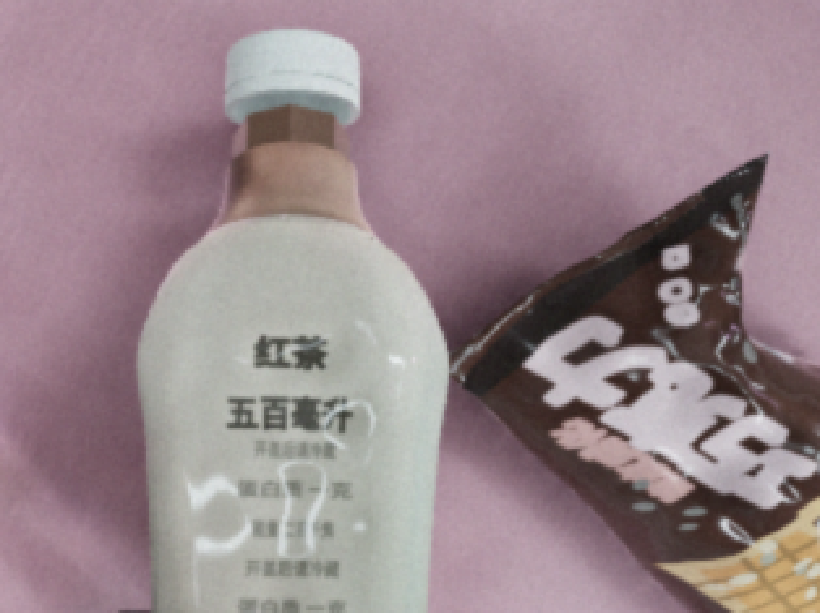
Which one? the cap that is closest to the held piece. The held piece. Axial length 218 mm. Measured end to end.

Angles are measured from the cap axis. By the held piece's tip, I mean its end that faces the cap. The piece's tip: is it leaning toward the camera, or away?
away
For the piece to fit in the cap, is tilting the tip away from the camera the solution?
No
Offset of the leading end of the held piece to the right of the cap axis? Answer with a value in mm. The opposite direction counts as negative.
-0.2
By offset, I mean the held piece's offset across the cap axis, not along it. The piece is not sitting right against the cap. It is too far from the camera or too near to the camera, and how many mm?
Too near to the camera, by 3.7 mm.
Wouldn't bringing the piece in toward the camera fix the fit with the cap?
No
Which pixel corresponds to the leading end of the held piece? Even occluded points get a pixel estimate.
(291, 135)
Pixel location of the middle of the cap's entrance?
(292, 112)
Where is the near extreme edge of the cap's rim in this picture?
(292, 91)
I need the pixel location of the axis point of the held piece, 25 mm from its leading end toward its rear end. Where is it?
(290, 229)
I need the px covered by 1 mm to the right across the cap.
4.4
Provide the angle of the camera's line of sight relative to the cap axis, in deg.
69
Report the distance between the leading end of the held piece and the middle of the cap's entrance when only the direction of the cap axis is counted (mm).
7.1
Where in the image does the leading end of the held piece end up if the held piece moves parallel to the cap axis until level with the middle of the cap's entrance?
(291, 107)
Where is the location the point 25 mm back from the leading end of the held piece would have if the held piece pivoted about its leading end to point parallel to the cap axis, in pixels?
(290, 238)
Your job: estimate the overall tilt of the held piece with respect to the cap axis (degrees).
14
